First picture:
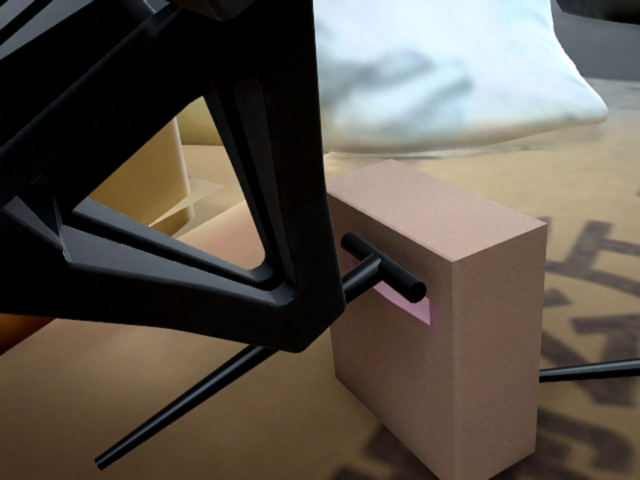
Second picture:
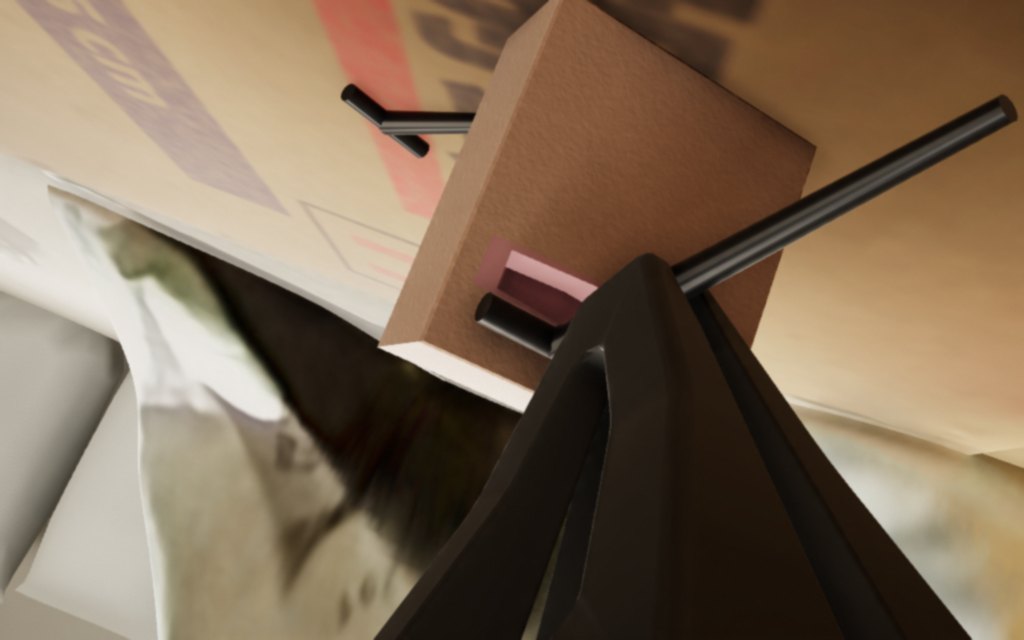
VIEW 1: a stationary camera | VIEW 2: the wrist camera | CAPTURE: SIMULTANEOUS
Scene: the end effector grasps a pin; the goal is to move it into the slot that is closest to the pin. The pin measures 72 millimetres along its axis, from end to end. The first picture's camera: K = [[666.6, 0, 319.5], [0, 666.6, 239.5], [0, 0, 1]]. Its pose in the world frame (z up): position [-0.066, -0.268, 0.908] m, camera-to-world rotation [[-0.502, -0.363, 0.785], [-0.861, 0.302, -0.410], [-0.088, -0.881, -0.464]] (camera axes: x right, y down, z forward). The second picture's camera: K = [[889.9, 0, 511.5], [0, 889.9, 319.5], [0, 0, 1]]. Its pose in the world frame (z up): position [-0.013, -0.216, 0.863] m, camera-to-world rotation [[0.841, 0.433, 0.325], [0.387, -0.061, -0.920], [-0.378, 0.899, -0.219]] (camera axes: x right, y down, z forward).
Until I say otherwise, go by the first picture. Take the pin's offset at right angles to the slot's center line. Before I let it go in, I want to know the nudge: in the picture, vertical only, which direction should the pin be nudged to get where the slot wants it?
Down

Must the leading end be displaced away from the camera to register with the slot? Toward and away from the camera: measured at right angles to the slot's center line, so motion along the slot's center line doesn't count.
yes

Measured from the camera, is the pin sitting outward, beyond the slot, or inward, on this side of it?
Inward

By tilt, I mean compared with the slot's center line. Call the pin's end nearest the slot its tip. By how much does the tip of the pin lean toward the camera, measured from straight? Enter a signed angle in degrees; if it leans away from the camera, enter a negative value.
13.7°

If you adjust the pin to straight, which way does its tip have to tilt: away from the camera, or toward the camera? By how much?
Away from the camera, 13.7 degrees

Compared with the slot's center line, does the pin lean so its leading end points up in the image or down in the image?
up
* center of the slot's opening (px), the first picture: [387, 284]
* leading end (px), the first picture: [389, 258]
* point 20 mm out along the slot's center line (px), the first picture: [312, 314]
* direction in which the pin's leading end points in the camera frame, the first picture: [0.81, -0.55, 0.20]
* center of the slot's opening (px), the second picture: [585, 309]
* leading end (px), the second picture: [551, 350]
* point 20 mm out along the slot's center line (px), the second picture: [652, 299]
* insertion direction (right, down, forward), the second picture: [-0.39, 0.06, 0.92]
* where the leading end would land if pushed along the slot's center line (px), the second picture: [547, 351]
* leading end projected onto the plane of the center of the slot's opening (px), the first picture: [395, 256]
